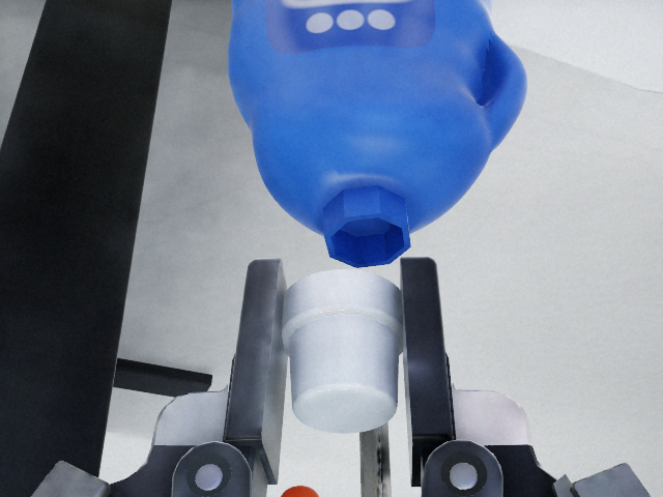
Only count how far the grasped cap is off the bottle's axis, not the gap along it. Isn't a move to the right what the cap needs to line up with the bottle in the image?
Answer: Yes
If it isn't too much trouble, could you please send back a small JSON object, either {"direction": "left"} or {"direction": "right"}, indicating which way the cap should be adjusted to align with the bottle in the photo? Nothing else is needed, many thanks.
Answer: {"direction": "right"}
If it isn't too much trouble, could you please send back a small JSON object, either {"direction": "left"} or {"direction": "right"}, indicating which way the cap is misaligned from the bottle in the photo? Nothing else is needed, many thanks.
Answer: {"direction": "left"}
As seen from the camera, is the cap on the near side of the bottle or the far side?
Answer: near
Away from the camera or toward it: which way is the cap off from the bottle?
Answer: toward
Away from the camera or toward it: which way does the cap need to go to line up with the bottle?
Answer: away
